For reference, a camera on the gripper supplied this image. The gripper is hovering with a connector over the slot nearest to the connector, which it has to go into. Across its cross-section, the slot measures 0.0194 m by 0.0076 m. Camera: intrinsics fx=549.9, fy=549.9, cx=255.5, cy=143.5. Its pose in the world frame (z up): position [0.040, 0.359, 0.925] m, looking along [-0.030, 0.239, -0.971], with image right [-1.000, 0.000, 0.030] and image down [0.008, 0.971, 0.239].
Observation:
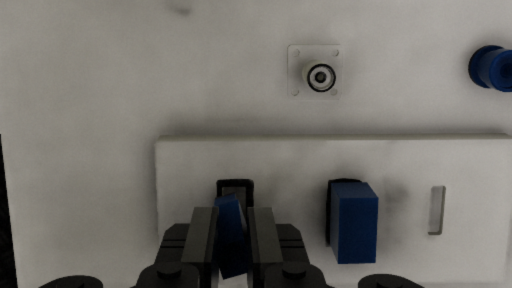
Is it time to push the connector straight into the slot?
Not yet. Twist the connector 17° clockwise, as seen from its back end. Then push it straight in.

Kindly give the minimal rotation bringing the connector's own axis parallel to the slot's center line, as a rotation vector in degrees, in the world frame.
[2, 0, 0]

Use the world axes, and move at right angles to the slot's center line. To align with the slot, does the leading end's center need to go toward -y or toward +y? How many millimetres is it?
1 mm +y

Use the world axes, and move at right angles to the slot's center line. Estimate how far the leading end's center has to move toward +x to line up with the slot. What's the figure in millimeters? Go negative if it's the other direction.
0

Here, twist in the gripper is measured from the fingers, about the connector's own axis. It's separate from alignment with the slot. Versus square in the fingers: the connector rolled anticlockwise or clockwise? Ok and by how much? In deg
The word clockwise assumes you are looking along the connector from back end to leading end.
17° anticlockwise

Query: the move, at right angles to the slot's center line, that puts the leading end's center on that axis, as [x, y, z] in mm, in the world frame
[-0.2, 0.5, 0.0]
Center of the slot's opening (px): (234, 215)
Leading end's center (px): (233, 221)
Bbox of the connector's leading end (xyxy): [214, 191, 252, 249]
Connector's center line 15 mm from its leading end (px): (233, 242)
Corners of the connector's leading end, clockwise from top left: (214, 197), (234, 191), (252, 243), (232, 249)
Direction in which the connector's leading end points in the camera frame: [-0.04, -0.27, 0.96]
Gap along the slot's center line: 6 mm
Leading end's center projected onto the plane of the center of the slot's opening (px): (233, 213)
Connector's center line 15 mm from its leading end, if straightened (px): (233, 240)
